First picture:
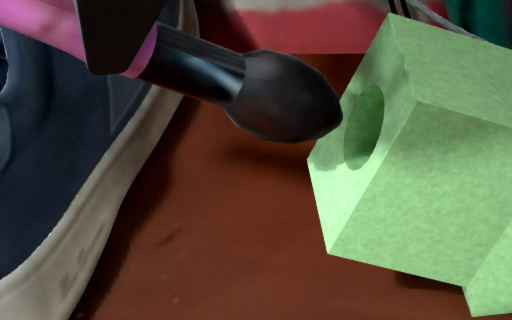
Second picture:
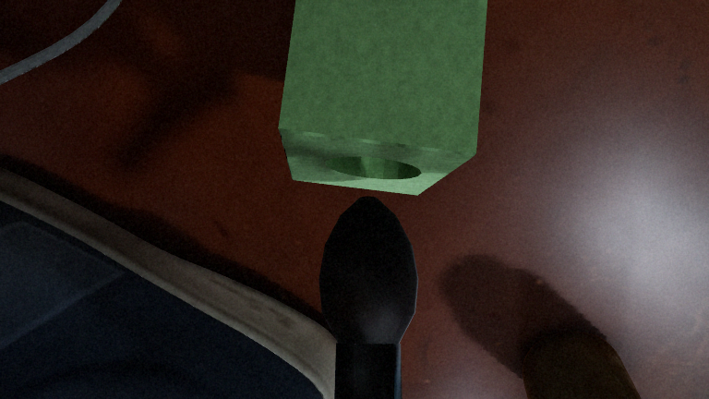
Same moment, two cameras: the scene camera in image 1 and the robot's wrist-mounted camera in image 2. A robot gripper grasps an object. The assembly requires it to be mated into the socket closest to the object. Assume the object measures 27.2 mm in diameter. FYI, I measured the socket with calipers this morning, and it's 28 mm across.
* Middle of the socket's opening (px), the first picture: (363, 127)
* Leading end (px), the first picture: (337, 119)
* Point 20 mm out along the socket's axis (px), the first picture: (305, 111)
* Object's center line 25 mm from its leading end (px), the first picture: (270, 95)
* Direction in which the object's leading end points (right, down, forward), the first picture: [0.84, 0.28, 0.47]
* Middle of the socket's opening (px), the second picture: (372, 169)
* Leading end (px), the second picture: (368, 198)
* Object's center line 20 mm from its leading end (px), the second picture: (368, 268)
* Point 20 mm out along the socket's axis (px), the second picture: (365, 237)
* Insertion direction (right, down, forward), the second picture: [0.11, -0.98, 0.15]
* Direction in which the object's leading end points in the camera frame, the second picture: [0.01, -0.96, 0.28]
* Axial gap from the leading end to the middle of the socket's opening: 0.9 cm
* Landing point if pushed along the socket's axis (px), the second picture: (371, 168)
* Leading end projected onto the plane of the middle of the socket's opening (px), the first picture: (363, 126)

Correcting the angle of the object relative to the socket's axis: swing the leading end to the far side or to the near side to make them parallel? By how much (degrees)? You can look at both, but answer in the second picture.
7.6° to the near side

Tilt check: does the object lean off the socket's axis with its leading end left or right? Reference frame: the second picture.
Left

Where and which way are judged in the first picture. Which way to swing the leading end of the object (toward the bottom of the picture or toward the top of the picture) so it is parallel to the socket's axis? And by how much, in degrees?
3.9° up

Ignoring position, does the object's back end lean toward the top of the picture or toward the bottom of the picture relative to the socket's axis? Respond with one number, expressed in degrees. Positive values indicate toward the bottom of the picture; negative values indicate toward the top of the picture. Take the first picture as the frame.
-3.9
